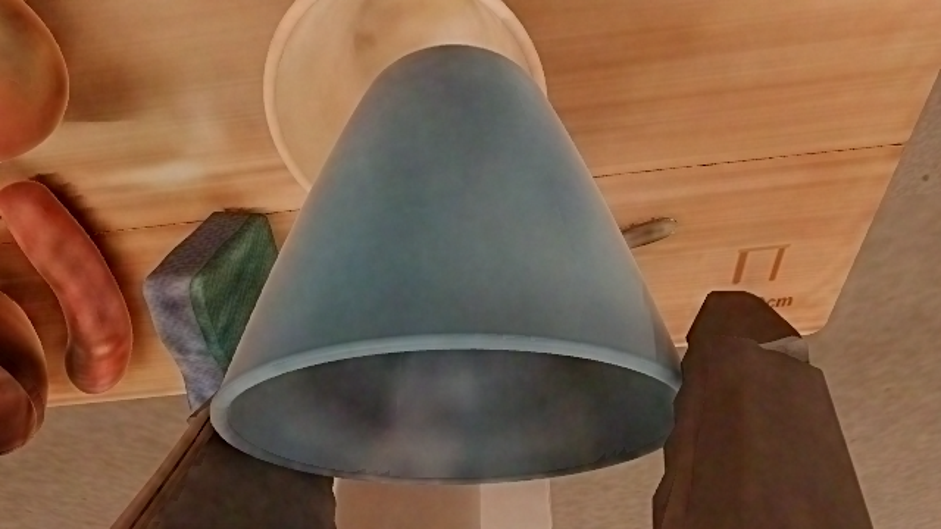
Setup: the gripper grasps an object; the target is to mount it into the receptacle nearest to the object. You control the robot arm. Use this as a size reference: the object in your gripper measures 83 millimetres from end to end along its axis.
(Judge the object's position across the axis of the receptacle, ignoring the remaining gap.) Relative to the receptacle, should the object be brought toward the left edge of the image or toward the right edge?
It should be brought toward the left edge.
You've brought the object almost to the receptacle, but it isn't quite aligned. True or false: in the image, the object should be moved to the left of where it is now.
True
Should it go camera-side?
No.
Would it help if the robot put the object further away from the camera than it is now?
Yes
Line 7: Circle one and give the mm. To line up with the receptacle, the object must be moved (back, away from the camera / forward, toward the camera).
Back, away from the camera, 12.2 mm
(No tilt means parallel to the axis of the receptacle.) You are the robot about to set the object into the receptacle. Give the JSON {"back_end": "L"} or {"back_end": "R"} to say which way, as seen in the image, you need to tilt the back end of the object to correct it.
{"back_end": "L"}
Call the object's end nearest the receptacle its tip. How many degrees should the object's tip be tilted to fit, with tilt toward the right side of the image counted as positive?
2°
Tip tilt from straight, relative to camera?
18° toward the camera.
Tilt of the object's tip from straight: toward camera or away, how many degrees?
Toward, 18°
